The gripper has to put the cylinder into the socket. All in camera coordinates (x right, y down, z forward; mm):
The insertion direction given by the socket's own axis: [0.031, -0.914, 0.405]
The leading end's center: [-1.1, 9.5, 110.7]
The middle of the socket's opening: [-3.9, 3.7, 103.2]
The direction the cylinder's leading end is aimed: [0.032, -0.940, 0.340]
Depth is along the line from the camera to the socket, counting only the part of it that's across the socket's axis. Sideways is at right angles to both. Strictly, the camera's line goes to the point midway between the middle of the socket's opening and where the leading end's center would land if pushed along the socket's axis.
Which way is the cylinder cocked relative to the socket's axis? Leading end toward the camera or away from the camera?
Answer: toward
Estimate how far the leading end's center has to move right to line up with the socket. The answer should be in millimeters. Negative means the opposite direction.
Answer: -3.2
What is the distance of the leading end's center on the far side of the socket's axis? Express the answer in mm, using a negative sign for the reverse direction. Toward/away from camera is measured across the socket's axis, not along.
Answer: 9.1
